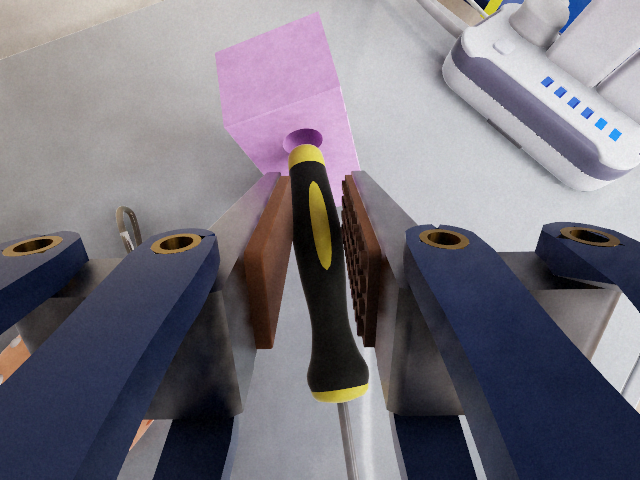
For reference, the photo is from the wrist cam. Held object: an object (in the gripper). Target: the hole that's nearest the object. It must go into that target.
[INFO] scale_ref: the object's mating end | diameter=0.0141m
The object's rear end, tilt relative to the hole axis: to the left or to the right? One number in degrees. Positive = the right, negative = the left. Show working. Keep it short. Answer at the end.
Leading end at [304, 150]
50 mm back along its center line: [323, 279]
If it were straight, that would be at [332, 278]
The difference has a component of 9.2 px to the left
At about 3.11 px/mm, that's 9.2 / 3.11 = 3.0 mm
Its rear end leans asin(3.0 / 50) = 3° that way, so its leading end points to the right
So: -3
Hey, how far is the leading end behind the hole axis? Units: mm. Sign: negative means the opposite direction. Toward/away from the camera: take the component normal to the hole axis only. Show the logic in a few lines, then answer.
Leading end at [304, 150], hole at [302, 142]
Gap along the axis ≈ 3.9 mm
Pushed straight in, it lands at [302, 142]
Its miss has a component of 0.2 px toward the viewer
Scale that way ≈ 1.66 px/mm
Offset = 0.2 / 1.66 = 0.1 mm
So: -0.1
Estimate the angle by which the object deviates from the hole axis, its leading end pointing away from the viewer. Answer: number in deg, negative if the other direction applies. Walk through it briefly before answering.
If it were straight, the object would be seen about 54° from end-on
It's seen about 53° from end-on
Its rear end leans 54 - 53 = 1° toward the viewer, so its leading end points away from the viewer
So: 1
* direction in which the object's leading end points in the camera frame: [-0.14, -0.93, 0.35]
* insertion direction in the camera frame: [-0.20, -0.92, 0.34]
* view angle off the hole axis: 53°
